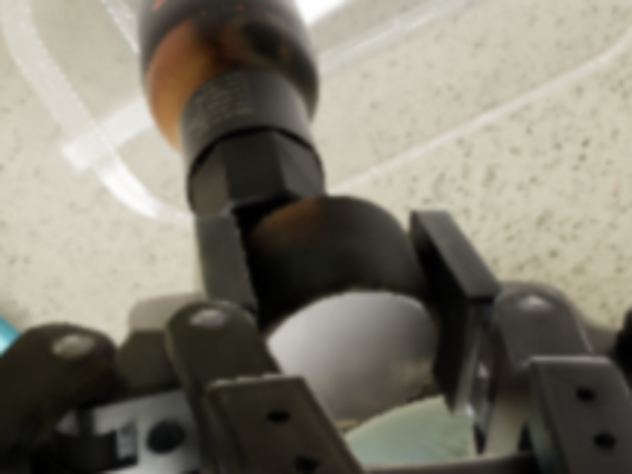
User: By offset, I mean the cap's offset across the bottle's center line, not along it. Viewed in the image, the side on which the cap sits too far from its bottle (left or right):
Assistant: Right
